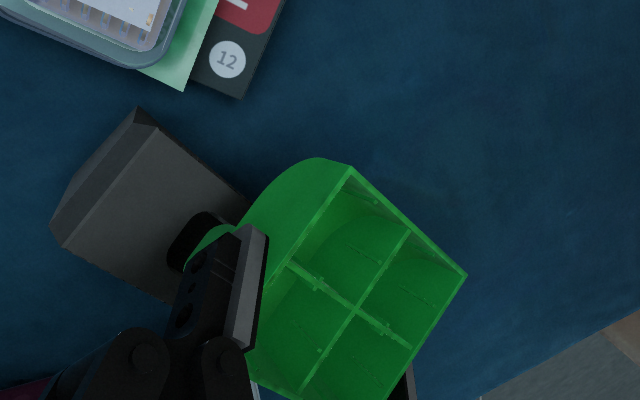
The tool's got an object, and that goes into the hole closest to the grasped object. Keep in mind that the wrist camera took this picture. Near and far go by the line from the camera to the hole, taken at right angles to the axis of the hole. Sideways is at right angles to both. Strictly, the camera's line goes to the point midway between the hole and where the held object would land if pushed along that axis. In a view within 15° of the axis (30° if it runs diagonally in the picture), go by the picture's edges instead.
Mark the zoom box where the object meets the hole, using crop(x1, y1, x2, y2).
crop(100, 60, 440, 400)
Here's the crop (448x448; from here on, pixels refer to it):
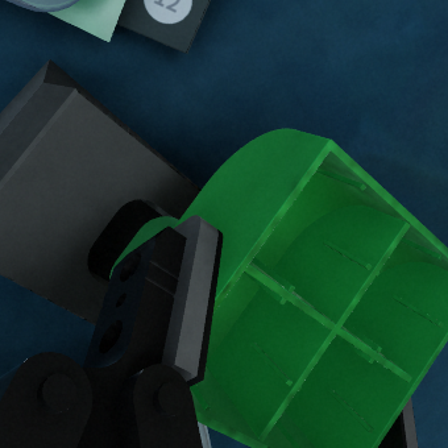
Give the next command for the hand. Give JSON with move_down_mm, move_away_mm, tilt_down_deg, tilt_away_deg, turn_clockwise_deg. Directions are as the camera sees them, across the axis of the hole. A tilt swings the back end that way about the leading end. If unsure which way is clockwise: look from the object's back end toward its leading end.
{"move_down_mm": 0.1, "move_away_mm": 0.0, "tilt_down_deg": -7, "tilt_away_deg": 7, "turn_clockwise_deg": 2}
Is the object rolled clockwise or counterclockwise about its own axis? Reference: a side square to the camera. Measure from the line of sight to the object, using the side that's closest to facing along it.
counterclockwise
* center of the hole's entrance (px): (175, 274)
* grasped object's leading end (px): (205, 293)
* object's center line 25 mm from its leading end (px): (237, 327)
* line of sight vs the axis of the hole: 33 degrees
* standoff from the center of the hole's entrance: 20.1 mm
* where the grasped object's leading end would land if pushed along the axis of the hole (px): (175, 274)
